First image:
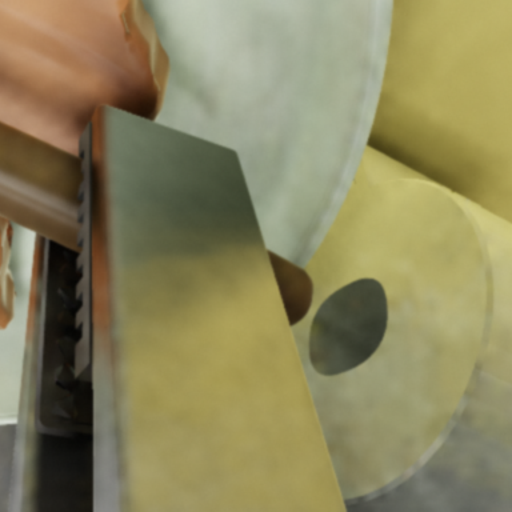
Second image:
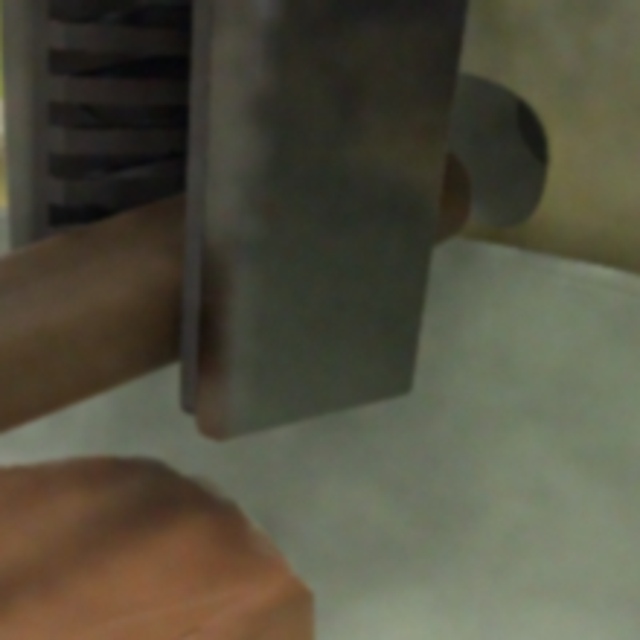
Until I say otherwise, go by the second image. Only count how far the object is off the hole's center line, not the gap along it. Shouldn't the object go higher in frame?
Yes

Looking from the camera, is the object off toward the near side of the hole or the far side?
Near side

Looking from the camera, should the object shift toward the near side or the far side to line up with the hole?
Far side

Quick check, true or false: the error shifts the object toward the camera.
True
